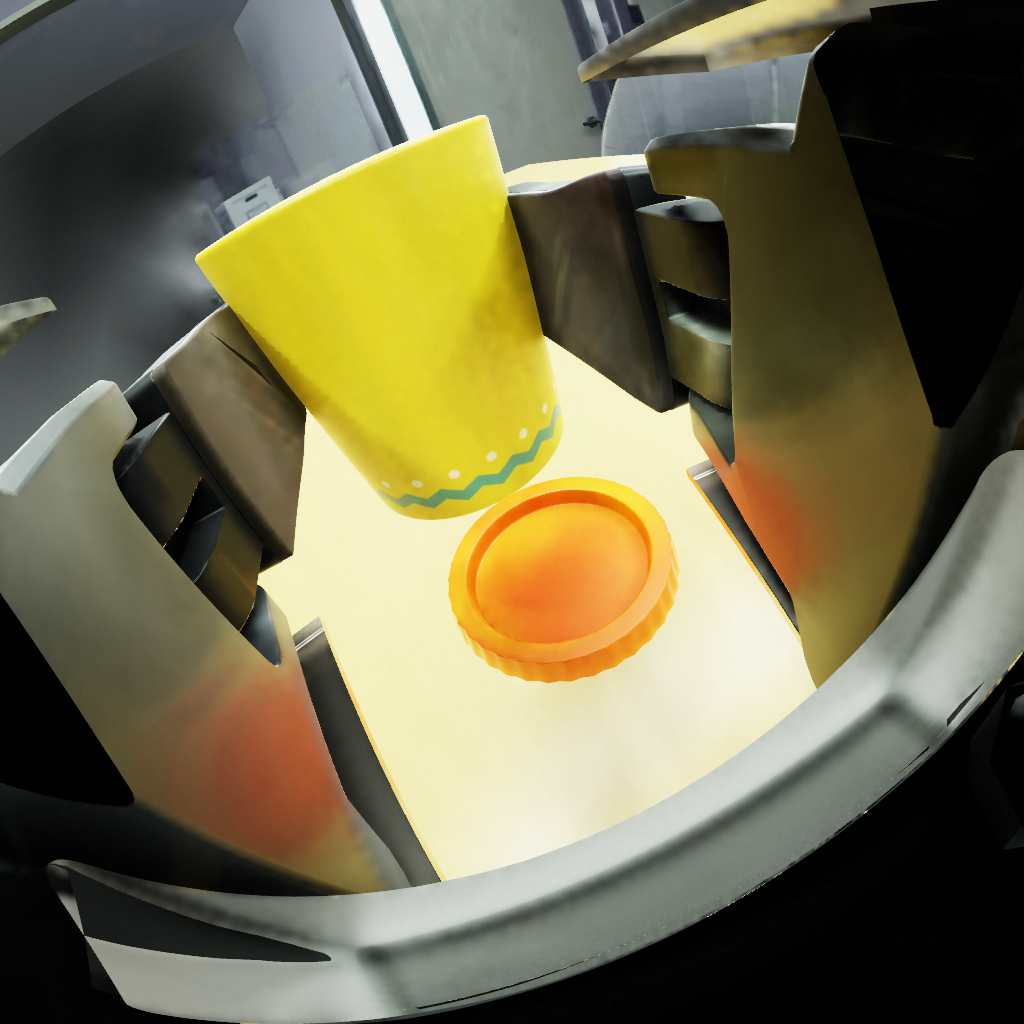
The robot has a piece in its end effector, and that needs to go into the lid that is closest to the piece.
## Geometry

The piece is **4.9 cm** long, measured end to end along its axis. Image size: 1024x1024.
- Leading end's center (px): (467, 445)
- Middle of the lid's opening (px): (555, 557)
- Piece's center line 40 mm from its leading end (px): (361, 231)
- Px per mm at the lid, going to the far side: 3.7
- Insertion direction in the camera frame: [0.29, 0.67, 0.69]
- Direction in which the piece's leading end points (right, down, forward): [0.31, 0.66, 0.68]

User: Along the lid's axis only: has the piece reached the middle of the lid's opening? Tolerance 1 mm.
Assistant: No
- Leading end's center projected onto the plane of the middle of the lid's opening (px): (518, 555)
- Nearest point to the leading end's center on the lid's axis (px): (511, 444)

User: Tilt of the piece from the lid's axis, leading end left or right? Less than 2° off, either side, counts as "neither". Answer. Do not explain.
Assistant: neither

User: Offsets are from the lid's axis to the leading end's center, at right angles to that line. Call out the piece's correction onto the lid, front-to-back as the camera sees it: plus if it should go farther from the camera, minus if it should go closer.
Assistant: -5 mm

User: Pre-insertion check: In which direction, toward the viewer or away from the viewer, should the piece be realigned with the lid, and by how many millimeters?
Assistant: Toward the viewer, 5 mm
